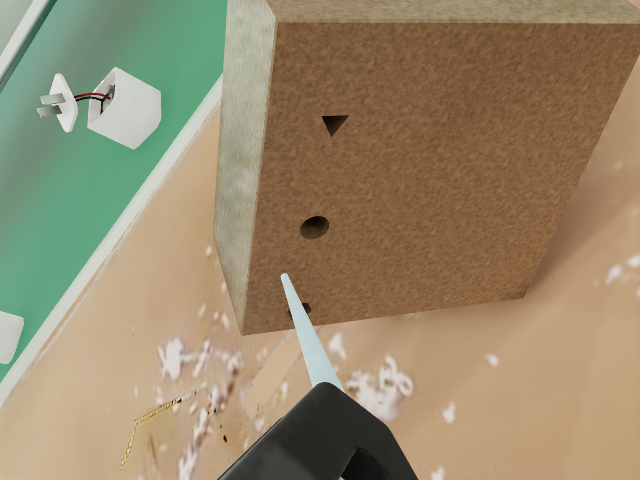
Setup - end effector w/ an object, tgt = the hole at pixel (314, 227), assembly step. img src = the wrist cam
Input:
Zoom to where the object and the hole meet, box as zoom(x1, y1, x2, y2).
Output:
zoom(120, 200, 400, 480)
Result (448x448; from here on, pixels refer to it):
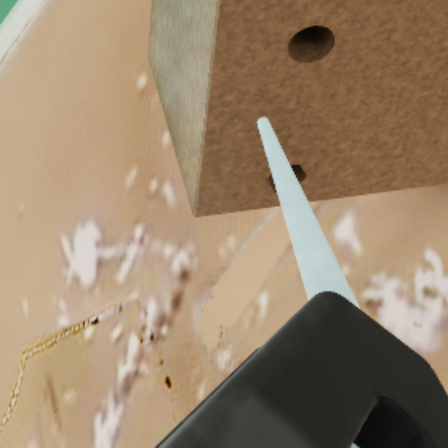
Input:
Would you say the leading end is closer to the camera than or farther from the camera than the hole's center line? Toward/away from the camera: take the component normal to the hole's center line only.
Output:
closer
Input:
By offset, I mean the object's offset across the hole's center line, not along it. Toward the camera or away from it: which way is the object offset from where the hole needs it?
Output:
Toward
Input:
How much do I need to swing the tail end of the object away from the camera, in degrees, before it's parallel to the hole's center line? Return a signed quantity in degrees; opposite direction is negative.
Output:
1
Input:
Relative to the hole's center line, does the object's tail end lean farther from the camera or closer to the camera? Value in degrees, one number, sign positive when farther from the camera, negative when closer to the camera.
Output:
-1
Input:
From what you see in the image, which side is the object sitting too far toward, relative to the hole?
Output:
The left
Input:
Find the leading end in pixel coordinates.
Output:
x=262, y=121
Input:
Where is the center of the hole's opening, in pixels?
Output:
x=311, y=44
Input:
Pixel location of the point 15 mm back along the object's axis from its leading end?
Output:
x=296, y=211
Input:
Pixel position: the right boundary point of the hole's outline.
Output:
x=334, y=35
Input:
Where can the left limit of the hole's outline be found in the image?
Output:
x=288, y=53
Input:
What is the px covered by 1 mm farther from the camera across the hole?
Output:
5.2
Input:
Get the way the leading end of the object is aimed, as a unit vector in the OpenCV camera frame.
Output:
[-0.30, -0.65, 0.70]
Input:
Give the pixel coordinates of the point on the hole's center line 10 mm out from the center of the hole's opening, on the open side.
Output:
x=333, y=95
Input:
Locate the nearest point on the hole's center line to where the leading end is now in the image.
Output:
x=343, y=118
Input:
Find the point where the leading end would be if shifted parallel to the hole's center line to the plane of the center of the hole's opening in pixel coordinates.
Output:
x=234, y=45
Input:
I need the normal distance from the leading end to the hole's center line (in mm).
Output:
10.8
